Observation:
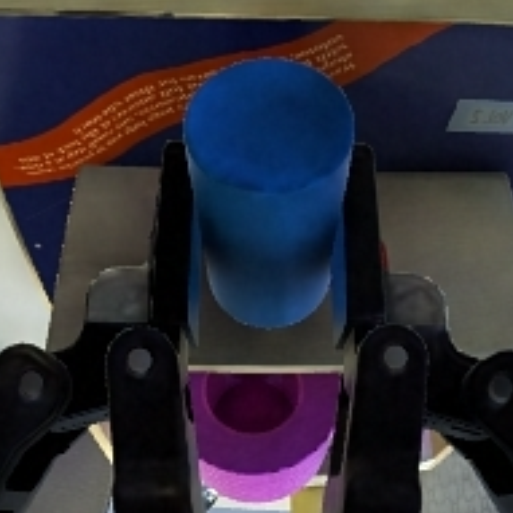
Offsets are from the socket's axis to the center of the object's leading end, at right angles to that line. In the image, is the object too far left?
No

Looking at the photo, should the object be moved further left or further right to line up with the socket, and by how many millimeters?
Further left, 5.3 mm

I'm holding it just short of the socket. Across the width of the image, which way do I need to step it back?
To the left.

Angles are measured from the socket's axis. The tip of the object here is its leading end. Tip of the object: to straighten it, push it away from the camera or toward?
Toward

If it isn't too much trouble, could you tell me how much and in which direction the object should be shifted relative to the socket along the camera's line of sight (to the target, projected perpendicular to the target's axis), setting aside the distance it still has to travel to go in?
4.8 mm toward the camera

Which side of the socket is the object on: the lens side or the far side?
the far side
